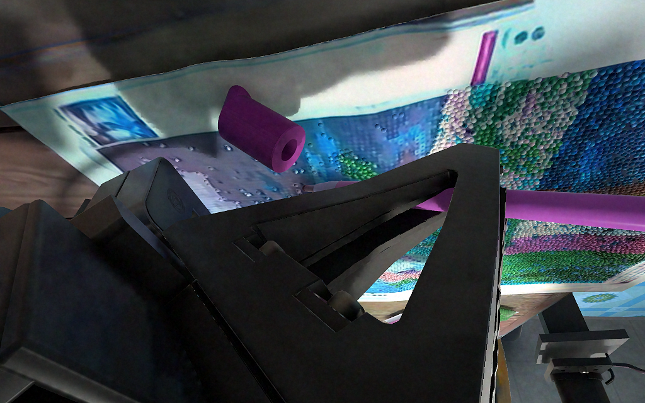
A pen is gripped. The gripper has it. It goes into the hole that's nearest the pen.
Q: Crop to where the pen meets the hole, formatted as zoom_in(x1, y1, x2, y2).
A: zoom_in(230, 140, 340, 250)
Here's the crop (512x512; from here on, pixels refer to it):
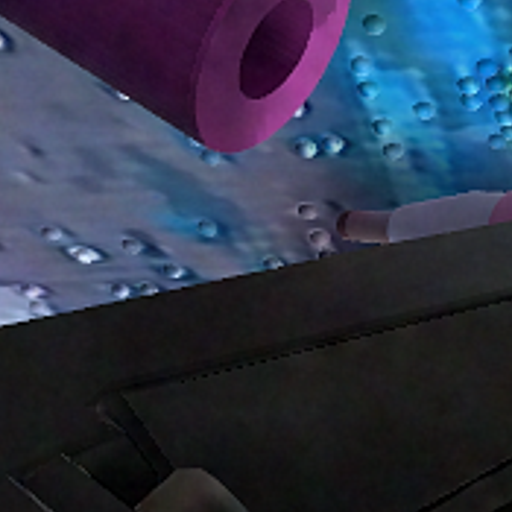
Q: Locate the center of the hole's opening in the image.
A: (276,48)
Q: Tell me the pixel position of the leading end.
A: (344,224)
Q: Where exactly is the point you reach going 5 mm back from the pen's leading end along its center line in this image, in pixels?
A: (392,228)
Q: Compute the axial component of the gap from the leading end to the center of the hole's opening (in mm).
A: 13
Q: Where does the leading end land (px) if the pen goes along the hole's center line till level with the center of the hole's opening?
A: (227,149)
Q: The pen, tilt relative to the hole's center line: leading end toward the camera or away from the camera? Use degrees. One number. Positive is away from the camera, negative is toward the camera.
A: 21
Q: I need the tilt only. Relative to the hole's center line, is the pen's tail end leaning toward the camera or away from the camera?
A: toward
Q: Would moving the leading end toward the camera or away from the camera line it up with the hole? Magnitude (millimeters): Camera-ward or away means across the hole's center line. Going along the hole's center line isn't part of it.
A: 2 mm toward
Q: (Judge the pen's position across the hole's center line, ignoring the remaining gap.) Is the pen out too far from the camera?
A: Yes
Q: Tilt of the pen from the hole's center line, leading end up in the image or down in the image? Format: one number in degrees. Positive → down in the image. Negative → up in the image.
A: 22
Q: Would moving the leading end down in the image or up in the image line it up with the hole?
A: up
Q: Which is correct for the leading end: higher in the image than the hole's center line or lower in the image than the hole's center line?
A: lower
